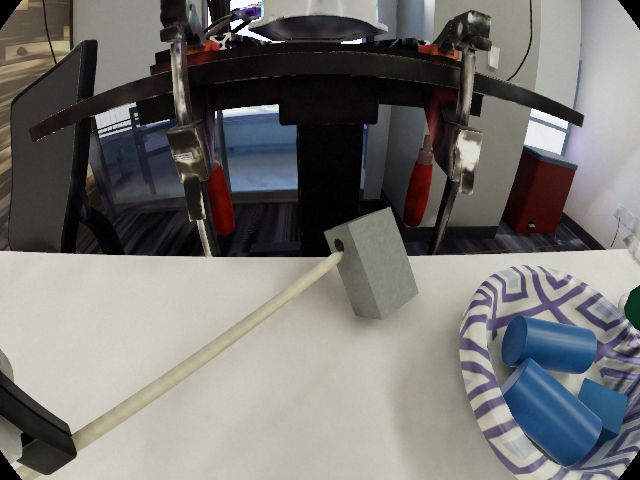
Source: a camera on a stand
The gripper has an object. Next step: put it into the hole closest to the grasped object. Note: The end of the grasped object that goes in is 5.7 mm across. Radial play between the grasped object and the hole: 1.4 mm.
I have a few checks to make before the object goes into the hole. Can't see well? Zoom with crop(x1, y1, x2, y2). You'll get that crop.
crop(270, 200, 370, 300)
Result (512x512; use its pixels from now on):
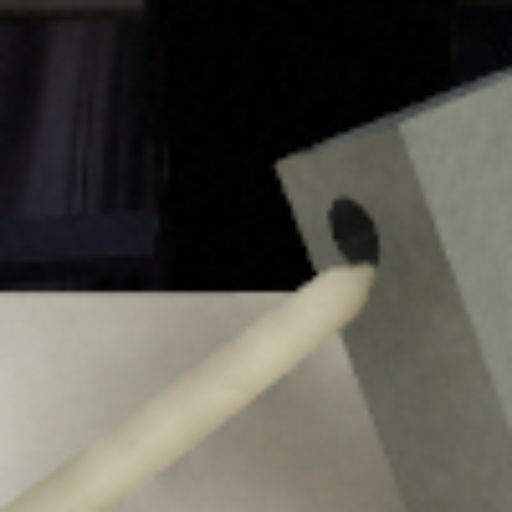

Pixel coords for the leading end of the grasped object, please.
[368, 271]

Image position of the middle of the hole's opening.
[354, 234]

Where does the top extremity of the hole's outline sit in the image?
[337, 198]

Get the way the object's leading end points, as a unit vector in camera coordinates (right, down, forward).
[0.64, -0.42, 0.65]

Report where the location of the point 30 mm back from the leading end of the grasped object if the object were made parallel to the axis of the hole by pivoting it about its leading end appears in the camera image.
[125, 387]

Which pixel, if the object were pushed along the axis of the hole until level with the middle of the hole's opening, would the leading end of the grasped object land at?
[382, 265]

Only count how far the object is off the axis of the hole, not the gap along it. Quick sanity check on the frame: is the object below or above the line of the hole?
Below

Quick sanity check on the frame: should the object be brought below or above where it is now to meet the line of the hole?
Above

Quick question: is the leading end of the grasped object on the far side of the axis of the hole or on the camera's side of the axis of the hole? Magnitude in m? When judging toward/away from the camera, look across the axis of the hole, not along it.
Camera's side, 0.0023 m

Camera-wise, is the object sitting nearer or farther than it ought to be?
nearer

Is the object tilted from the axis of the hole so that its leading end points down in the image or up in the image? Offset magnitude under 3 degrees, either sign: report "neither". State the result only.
Up

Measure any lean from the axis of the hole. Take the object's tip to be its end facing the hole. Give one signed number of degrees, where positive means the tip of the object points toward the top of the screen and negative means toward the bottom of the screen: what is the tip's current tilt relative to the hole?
9

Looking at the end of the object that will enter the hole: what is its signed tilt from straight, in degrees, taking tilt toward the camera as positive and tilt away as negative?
-11°

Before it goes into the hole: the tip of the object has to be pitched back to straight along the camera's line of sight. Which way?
Toward the lens
